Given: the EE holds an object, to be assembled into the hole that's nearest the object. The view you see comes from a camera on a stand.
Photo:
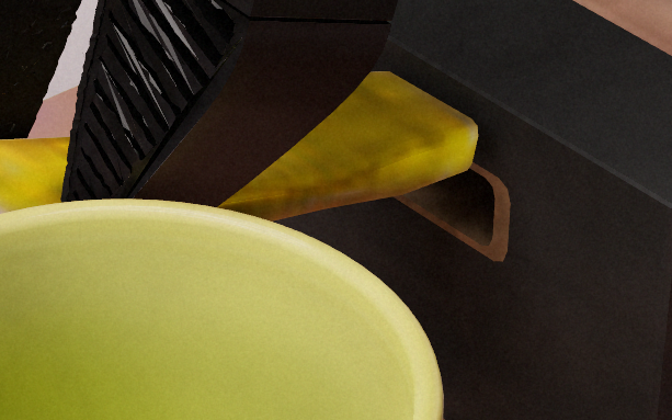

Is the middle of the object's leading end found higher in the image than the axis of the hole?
Yes

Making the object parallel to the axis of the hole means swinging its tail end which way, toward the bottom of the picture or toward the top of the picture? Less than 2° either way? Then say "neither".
Down

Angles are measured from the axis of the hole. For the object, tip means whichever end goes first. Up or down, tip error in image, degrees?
Down 10°

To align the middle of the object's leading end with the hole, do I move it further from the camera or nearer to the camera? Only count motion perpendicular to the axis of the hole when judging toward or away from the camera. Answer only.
Further

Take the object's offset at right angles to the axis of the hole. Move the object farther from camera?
Yes

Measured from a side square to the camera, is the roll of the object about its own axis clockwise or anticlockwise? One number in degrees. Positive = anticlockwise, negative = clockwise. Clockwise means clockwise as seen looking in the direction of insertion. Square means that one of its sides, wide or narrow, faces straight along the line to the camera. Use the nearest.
-32

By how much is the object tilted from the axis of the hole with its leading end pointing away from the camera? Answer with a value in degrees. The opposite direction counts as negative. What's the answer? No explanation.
+11

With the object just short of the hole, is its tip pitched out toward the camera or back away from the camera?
Back away from the camera

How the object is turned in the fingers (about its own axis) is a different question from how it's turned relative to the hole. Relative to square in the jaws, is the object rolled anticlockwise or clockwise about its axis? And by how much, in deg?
1° clockwise

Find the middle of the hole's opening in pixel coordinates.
[429, 178]

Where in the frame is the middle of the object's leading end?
[429, 119]

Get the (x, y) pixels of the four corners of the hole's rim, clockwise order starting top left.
[369, 105], [496, 184], [491, 251], [366, 172]

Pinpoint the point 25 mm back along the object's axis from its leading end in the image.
[315, 141]

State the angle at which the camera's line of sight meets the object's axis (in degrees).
44

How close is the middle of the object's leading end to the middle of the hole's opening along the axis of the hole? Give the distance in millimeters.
3 mm

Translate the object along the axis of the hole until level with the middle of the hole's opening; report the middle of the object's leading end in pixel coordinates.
[444, 111]
